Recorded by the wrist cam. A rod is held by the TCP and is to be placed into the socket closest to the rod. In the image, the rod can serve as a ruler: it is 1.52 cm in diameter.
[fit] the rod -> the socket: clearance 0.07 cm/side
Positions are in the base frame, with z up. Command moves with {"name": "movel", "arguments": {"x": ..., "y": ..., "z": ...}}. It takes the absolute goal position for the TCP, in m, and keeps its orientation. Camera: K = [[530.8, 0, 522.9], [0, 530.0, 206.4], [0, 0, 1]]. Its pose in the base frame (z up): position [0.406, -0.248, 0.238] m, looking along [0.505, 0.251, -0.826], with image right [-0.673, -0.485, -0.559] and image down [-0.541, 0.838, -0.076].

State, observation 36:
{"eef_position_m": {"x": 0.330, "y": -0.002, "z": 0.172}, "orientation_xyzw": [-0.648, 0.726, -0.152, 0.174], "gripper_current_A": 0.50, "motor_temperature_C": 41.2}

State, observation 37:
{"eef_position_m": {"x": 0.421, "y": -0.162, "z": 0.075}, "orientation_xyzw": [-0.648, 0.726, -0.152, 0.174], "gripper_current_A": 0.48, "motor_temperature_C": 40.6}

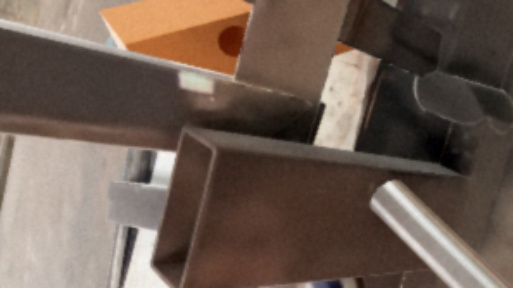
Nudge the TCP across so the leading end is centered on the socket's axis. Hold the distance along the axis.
{"name": "movel", "arguments": {"x": 0.421, "y": -0.167, "z": 0.079}}
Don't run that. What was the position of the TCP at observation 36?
{"x": 0.330, "y": -0.002, "z": 0.172}
